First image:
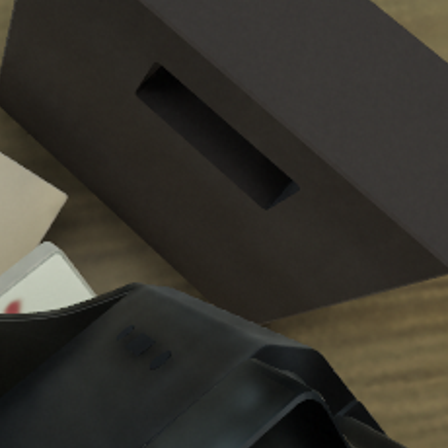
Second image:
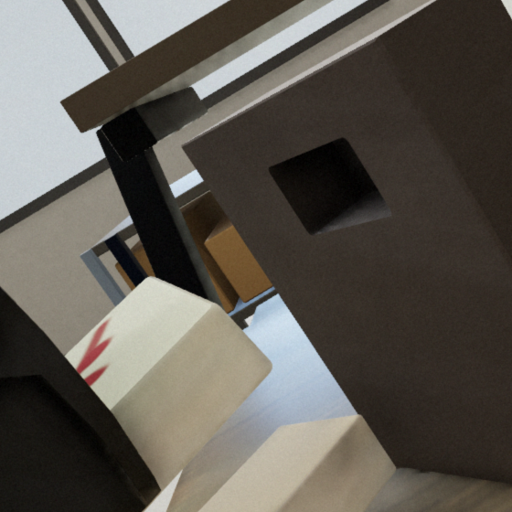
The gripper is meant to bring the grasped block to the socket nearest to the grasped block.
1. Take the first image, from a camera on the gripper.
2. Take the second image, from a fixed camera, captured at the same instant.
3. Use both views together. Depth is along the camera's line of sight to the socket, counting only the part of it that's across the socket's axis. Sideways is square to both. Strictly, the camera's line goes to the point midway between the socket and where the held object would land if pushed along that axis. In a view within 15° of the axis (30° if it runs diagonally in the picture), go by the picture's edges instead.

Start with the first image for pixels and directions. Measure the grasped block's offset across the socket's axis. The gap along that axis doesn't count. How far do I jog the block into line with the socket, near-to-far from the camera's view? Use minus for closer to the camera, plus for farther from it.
-5 mm
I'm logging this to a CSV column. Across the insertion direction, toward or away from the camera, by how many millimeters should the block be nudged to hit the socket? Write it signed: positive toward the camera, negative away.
5
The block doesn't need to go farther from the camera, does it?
No, it doesn't.
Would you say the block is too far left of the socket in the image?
No
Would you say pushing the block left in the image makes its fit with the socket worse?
No
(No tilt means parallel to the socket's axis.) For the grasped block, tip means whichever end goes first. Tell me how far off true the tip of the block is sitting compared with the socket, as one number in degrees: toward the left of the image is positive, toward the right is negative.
-7.0°
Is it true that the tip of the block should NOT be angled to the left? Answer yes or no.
no
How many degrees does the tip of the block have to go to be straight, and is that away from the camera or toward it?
10.5°, away from the camera
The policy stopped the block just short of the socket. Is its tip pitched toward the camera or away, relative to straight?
Its tip is pitched toward the camera.
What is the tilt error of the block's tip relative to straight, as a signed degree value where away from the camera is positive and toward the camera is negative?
-10.5°
